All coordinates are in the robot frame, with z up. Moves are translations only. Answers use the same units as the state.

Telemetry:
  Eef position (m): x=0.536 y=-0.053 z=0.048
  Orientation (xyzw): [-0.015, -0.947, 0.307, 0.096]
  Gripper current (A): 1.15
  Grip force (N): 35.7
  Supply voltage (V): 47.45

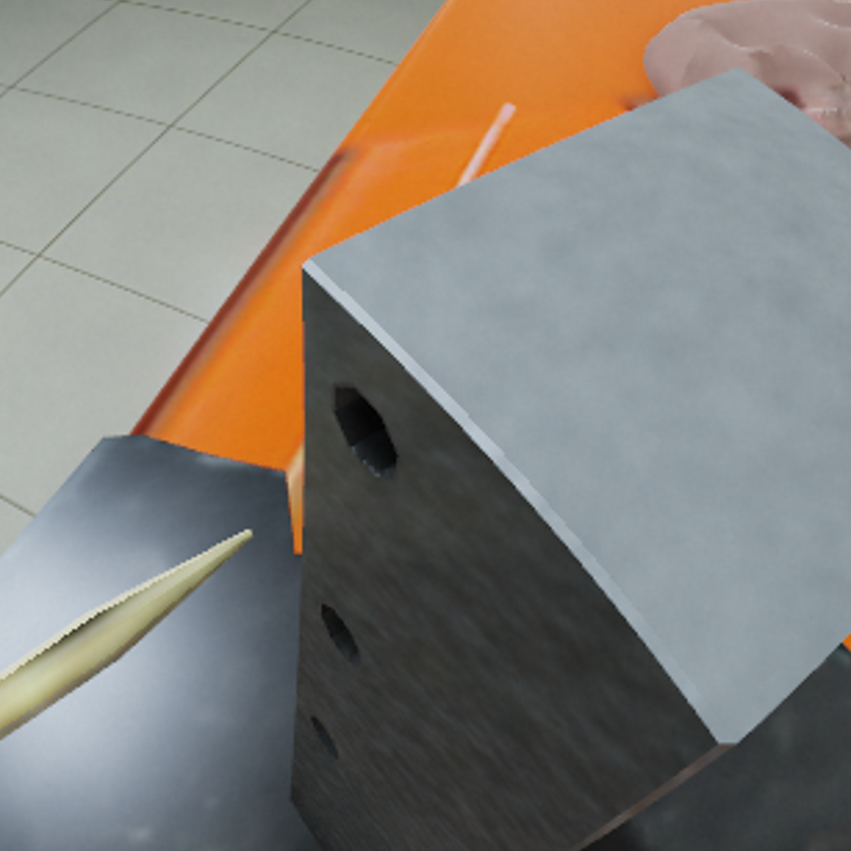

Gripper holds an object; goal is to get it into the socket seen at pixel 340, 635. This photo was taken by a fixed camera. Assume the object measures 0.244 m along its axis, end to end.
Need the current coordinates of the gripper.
x=0.536 y=-0.053 z=0.048
